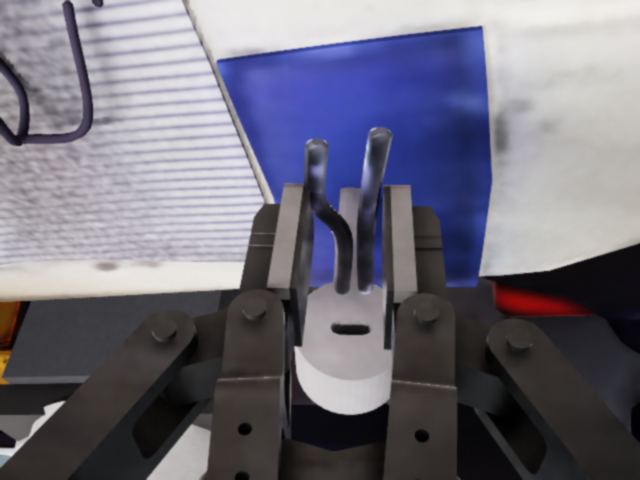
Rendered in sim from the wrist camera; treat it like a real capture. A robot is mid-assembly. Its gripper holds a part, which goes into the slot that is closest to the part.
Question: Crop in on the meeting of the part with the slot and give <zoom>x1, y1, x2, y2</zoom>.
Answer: <zoom>270, 160, 460, 350</zoom>
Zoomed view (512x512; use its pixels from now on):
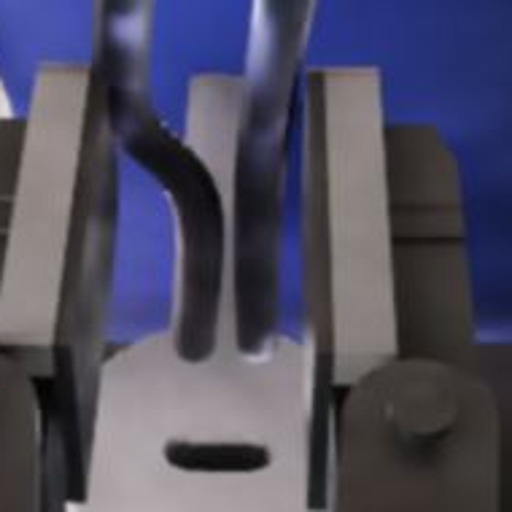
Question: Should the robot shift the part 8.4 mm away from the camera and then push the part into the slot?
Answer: No. That move goes the wrong way. Swing the part's rear end 2° away from the camera, pivoting on its leading end. Move the part 8.4 mm towards the camera. Then slide it straight in.
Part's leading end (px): (225, 353)
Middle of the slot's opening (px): (219, 451)
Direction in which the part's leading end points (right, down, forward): [0.01, 0.56, 0.83]
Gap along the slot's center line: 8.4 mm
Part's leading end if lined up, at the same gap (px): (221, 416)
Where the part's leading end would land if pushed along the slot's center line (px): (222, 390)
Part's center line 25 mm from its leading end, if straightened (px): (232, 229)
